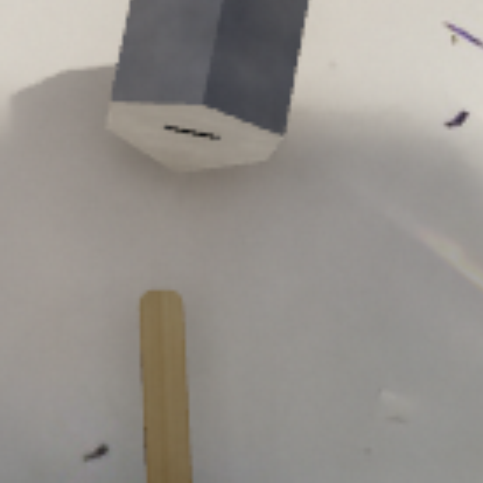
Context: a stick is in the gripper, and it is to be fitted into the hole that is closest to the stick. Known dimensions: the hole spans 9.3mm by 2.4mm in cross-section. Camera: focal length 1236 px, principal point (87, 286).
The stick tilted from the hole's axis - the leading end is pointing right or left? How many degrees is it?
13 degrees left
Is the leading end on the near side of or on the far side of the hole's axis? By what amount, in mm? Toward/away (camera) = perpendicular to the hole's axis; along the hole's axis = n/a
Can't tell exactly from this view: somewhere between 7.0 mm to the near side and 4.0 mm to the far side. A closer look or another angle would help.
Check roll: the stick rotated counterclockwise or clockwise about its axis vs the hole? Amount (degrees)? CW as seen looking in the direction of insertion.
Unclear from this view: probably between 29 degrees clockwise and 8 degrees counterclockwise. A closer look or another angle would help.
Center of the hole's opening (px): (191, 132)
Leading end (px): (160, 290)
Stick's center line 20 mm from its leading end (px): (164, 392)
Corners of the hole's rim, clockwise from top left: (169, 126), (215, 135), (213, 138), (168, 129)
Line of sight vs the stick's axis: 81 degrees
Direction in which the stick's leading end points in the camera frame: [-0.04, -0.99, 0.17]
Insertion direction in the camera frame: [0.20, -0.97, 0.14]
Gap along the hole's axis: 33.2 mm
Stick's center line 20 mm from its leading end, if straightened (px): (140, 390)
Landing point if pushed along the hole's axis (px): (191, 128)
